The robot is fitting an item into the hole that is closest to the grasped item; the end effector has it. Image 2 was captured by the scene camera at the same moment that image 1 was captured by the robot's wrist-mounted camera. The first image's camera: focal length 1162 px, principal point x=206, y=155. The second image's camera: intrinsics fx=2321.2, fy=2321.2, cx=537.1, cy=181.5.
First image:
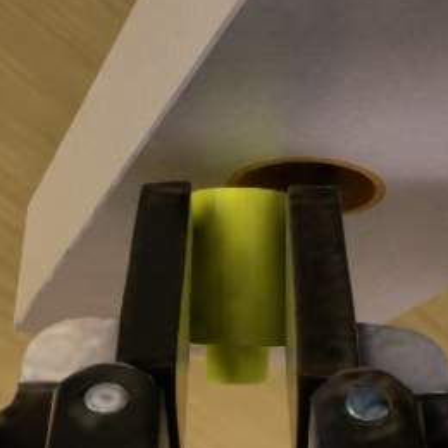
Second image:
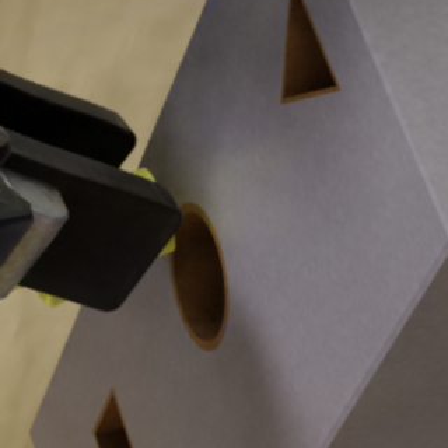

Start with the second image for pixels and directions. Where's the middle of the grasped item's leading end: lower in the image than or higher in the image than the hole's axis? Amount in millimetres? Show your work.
Leading end at x=157, y=209, hole at x=198, y=276
Gap along the axis ≈ 4.3 mm
Pushed straight in, it lands at x=182, y=206
Its miss has a component of 72.4 px up in the image
Scale that way ≈ 6.0 px/mm
Offset = 72.4 / 6.0 = 12.1 mm
Final answer: 12.1 mm higher

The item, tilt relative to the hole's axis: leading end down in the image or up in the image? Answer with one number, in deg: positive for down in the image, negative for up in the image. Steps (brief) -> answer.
Leading end at x=157, y=209
10 mm back along its center line: x=101, y=229
If it were straight, that would be at x=100, y=217
The difference has a component of 12.3 px down in the image
At about 6.08 px/mm, that's 12.3 / 6.08 = 2.0 mm
Its tail end leans asin(2.0 / 10) = 12° that way, so its leading end points up in the image
Final answer: -12

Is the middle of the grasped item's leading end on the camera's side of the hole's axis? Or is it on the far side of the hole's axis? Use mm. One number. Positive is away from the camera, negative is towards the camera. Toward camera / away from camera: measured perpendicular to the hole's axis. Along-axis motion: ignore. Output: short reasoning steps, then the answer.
The second image: leading end at x=157, y=209, hole at x=198, y=276
The first image: leading end at x=240, y=194, hole at x=305, y=190
Let g be the gap along the axis, d the offset away from the second image's camera, and s the offset downward in the second image
s ≈ -12.1 mm
In the second image it looks 4.9 mm out along the axis: 0.93 g + 0.36 d + 0.01 s = 4.9
In the first image it looks -9.6 mm across the axis (right is positive): -0.78 d + 0.62 s = -9.6
Solving: g = 4.4 mm, d = 2.7 mm
Final answer: 2.7

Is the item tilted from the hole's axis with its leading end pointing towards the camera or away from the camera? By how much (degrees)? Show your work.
If it were straight, the item would be seen about 69° from end-on
It's seen about 78° from end-on
Its tail end leans 78 - 69 = 9° away from the camera, so its leading end points towards the camera
Final answer: 9° towards
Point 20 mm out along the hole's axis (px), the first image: x=303, y=313
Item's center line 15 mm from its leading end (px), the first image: x=239, y=295
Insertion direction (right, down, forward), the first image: [0.05, -0.91, 0.41]
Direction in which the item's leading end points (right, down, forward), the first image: [0.02, -0.98, 0.17]
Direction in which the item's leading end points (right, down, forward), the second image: [0.87, -0.33, 0.36]
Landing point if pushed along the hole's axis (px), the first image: x=242, y=168

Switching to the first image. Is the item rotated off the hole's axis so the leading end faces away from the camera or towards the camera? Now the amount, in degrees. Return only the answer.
14° towards
